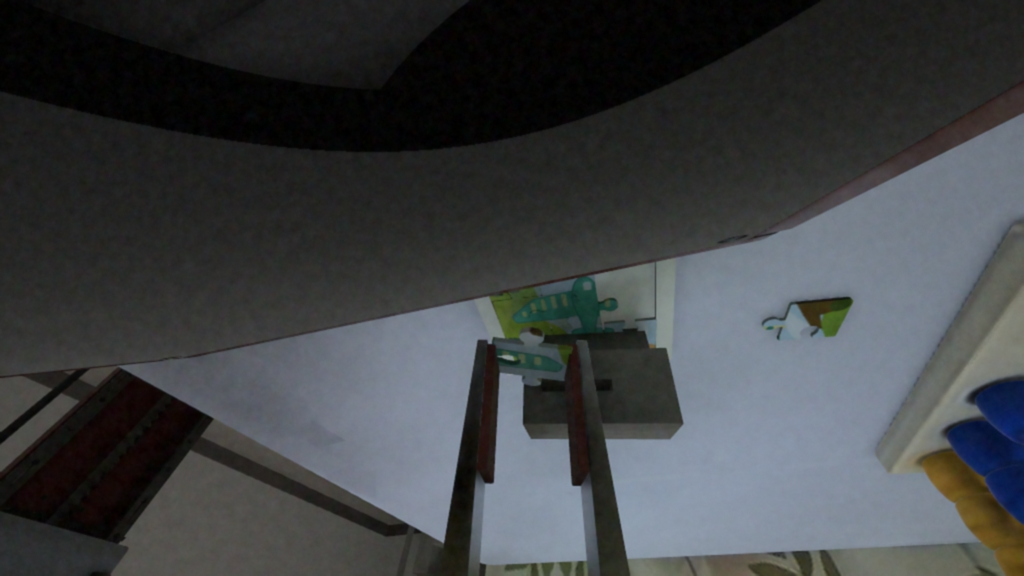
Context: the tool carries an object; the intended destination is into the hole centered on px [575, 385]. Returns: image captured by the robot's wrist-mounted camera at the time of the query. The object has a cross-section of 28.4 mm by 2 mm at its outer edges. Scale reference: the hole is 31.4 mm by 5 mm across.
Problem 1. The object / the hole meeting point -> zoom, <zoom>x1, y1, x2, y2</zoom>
<zoom>390, 240, 650, 500</zoom>
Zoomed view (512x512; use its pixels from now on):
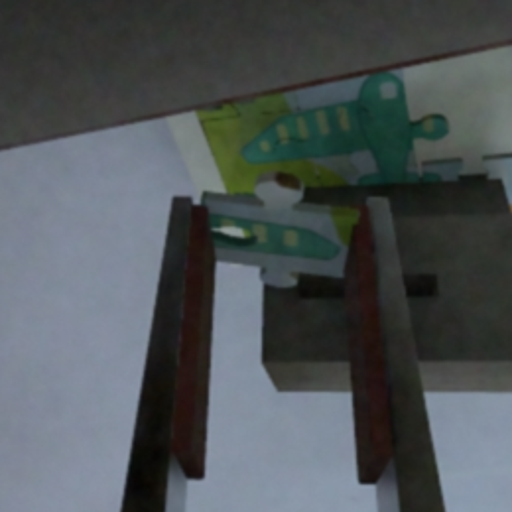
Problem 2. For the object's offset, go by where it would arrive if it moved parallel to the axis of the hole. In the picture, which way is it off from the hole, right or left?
left
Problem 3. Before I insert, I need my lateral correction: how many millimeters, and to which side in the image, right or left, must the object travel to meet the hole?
19 mm, right
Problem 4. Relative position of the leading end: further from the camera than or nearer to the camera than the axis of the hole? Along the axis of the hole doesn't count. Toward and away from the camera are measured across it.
further
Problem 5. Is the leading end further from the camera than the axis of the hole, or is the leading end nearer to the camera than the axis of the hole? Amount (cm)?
further, 0.4 cm
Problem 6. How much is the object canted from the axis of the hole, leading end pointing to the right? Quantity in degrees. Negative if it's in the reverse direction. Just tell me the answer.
-7
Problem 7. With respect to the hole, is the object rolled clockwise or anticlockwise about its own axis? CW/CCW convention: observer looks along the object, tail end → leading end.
clockwise
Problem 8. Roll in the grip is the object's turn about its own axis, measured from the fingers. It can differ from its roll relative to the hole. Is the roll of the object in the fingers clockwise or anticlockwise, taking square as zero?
clockwise
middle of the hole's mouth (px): (364, 286)
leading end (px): (278, 282)
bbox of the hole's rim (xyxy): [294, 273, 439, 299]
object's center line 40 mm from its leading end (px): (279, 201)
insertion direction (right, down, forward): [0.17, 0.56, 0.81]
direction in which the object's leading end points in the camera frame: [0.04, 0.58, 0.81]
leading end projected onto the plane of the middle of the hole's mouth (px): (279, 285)
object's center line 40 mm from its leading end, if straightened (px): (250, 204)
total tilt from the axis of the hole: 7 degrees
